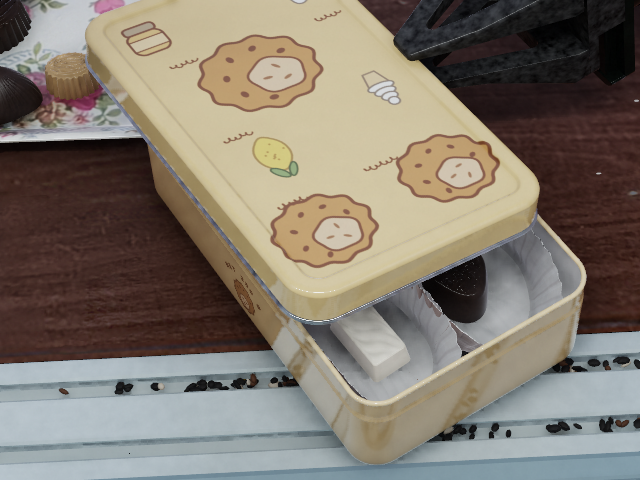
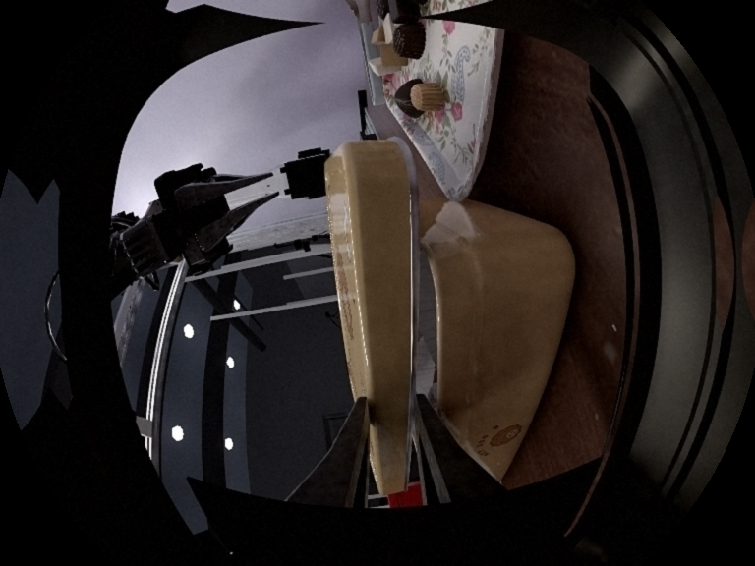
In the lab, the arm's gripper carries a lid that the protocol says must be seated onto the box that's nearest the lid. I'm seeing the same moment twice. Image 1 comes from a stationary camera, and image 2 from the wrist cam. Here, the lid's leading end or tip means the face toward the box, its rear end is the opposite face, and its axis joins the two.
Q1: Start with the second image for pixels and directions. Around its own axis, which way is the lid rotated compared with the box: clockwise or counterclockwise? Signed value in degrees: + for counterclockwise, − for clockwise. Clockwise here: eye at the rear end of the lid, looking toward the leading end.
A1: 0
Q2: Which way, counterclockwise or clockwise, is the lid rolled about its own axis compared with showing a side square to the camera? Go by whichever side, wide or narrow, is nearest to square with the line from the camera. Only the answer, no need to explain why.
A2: Clockwise
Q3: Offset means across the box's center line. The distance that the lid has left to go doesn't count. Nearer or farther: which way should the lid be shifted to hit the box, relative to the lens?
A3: Farther
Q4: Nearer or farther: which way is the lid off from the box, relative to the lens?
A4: Nearer
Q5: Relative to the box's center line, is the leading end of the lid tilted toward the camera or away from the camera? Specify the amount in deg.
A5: Away, 8°
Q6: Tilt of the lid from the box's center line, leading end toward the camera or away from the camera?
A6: Away
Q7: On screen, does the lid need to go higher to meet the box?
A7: No
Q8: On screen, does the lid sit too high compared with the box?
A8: Yes
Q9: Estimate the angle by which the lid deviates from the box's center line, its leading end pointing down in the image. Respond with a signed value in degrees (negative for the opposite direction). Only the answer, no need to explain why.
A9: -1
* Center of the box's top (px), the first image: (355, 190)
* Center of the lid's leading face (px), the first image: (301, 132)
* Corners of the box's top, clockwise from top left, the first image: (130, 107), (346, 2), (601, 281), (366, 418)
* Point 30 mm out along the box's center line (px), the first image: (355, 146)
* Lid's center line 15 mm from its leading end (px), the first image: (302, 106)
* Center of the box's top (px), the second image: (410, 376)
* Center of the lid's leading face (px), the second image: (378, 334)
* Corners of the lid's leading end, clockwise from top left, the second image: (348, 157), (417, 128), (407, 498), (368, 382)
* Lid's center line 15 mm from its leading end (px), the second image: (351, 339)
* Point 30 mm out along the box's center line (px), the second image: (361, 385)
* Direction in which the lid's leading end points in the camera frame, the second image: [0.97, -0.14, 0.19]
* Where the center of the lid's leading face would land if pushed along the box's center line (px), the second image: (404, 330)
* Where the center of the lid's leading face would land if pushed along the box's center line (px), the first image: (302, 154)
